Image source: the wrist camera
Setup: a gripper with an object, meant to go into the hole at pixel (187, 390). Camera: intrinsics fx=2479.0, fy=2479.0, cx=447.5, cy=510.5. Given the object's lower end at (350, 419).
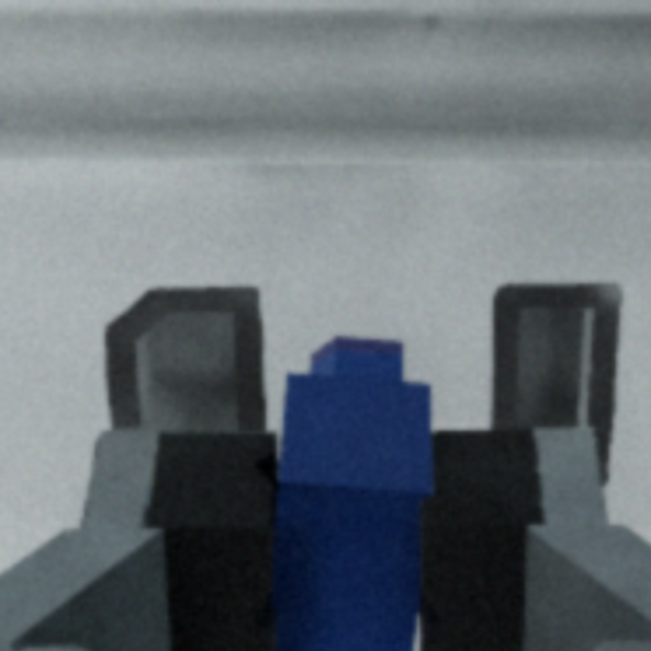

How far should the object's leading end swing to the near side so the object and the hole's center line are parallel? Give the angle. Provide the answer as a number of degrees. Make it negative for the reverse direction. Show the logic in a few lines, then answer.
If it were straight, the object would be seen about 33° from end-on
It's seen about 32° from end-on
Its back end leans 33 - 32 = 1° to the near side, so its leading end points to the far side
So: 1
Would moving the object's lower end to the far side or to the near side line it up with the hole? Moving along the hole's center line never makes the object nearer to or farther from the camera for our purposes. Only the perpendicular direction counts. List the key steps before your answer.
Leading end at (350, 419), hole at (187, 390)
Gap along the axis ≈ 25.3 mm
Pushed straight in, it lands at (352, 276)
Its miss has a component of 126.1 px to the near side
Scale that way ≈ 8.65 px/mm
Offset = 126.1 / 8.65 = 14.6 mm
So: Far side
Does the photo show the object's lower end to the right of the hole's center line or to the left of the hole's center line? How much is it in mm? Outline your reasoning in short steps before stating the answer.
Leading end at (350, 419), hole at (187, 390)
Gap along the axis ≈ 25.3 mm
Pushed straight in, it lands at (352, 276)
Its miss has a component of 157.1 px right
Scale that way ≈ 10.15 px/mm
Offset = 157.1 / 10.15 = 15.5 mm
So: 15.5 mm right
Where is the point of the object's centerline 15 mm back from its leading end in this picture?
(347, 514)
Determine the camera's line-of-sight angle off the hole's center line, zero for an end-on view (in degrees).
33
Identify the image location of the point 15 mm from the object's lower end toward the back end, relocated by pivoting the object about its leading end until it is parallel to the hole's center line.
(348, 517)
